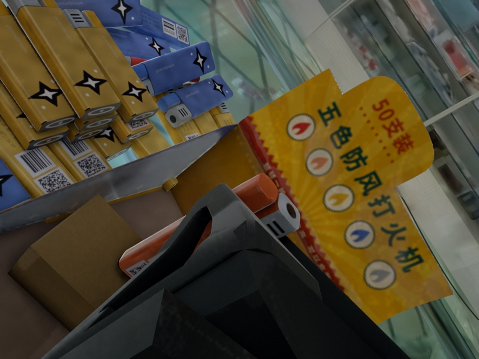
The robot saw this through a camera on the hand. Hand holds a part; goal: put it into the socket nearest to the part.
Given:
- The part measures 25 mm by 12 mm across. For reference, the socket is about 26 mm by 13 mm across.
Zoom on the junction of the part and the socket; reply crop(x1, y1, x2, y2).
crop(10, 90, 250, 330)
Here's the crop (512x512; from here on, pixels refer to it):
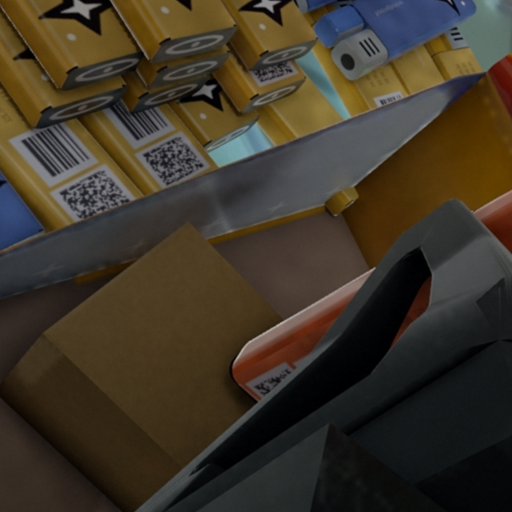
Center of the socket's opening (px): [281, 390]
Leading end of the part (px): [279, 391]
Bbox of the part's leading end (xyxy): [224, 335, 328, 447]
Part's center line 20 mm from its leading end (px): [339, 359]
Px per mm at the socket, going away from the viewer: 4.0
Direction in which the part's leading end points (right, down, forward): [-0.76, 0.45, 0.48]
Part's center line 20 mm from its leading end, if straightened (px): [324, 364]
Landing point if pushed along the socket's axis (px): [270, 396]
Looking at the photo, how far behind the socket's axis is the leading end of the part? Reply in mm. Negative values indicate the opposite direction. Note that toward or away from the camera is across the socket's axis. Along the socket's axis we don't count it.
-3.2
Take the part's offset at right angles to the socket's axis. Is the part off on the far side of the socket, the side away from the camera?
No
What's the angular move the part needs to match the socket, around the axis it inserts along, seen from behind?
8 degrees clockwise
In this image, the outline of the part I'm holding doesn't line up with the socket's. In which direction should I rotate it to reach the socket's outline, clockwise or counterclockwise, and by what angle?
Clockwise, 8°.
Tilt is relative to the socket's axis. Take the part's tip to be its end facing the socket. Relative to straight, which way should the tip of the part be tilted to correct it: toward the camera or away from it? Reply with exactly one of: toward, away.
away
